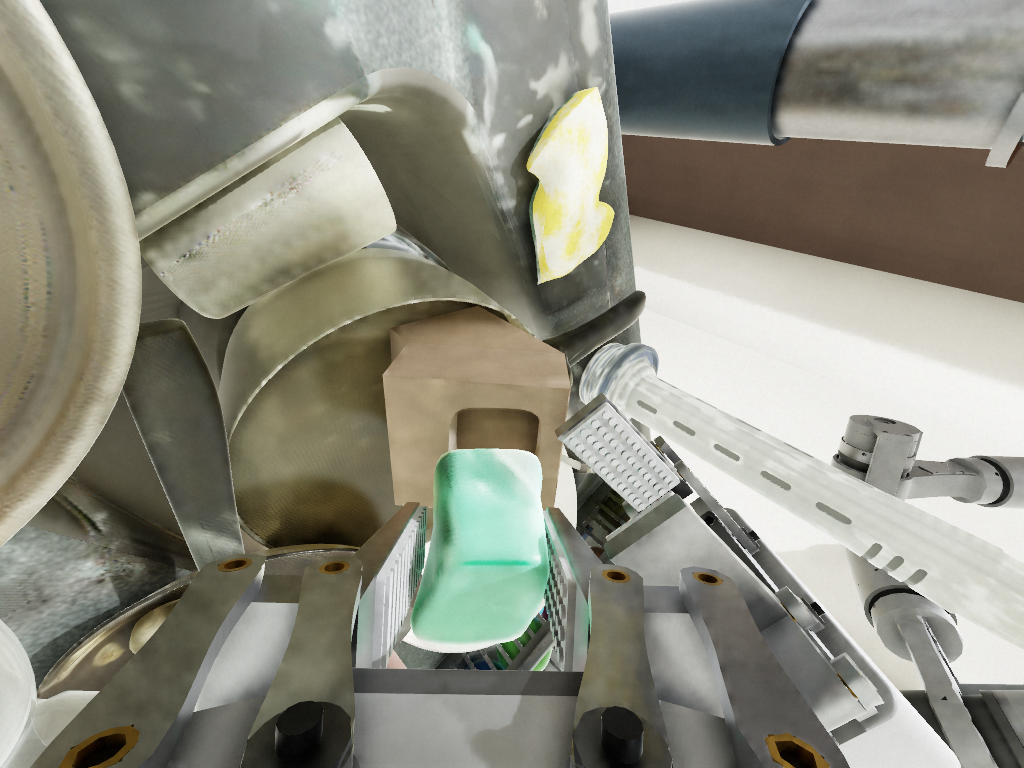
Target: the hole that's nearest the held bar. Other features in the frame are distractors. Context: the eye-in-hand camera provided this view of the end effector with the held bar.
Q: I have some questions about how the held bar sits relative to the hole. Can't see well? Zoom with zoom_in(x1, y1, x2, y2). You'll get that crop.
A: zoom_in(270, 320, 590, 640)
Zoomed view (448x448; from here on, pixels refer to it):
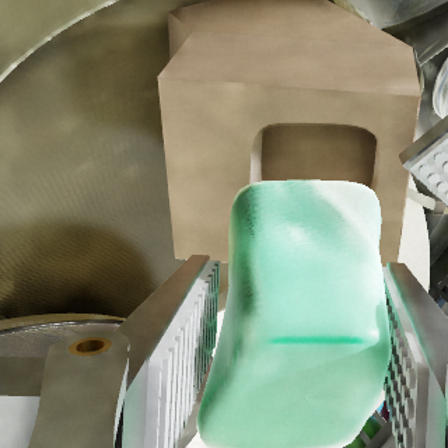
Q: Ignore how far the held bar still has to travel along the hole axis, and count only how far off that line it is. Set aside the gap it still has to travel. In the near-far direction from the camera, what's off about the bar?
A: It's too near the camera.
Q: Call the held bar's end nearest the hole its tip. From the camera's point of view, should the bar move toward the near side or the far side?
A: Toward the far side.
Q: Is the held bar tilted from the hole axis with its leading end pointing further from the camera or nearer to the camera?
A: nearer
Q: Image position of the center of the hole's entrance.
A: (312, 186)
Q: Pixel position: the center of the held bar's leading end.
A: (303, 246)
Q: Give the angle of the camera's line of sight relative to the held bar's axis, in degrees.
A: 46 degrees
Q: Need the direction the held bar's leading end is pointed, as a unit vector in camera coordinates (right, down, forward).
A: [-0.01, -0.51, 0.86]
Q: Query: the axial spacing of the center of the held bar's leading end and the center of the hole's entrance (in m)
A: 0.029 m
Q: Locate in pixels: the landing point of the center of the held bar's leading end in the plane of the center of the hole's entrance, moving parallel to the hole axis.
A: (312, 182)
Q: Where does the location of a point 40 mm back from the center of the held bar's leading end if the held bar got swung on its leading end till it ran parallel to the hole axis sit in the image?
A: (283, 379)
